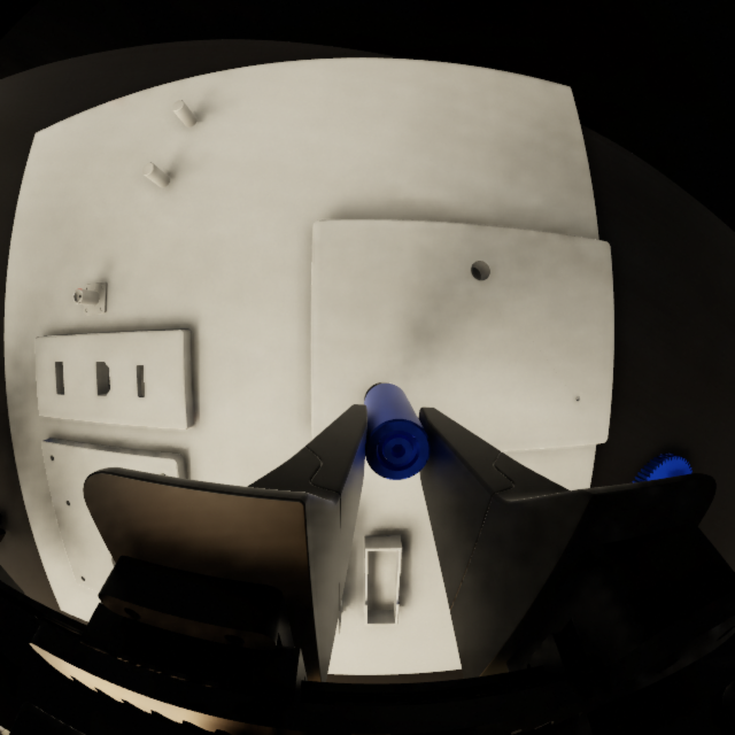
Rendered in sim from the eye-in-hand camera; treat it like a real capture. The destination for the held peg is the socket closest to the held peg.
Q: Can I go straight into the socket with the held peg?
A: No. Tilt the held peg's rear end 4° toward the top of the picture, pivoting on its leading end. Shift the held peg 2.6 mm toward the bottom of the picture. Then push it straight in.
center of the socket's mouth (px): (383, 401)
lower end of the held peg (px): (386, 404)
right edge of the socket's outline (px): (402, 401)
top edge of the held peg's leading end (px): (386, 383)
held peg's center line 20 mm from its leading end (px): (389, 419)
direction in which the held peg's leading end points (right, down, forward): [-0.01, -0.14, 0.99]
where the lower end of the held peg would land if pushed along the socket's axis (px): (383, 395)
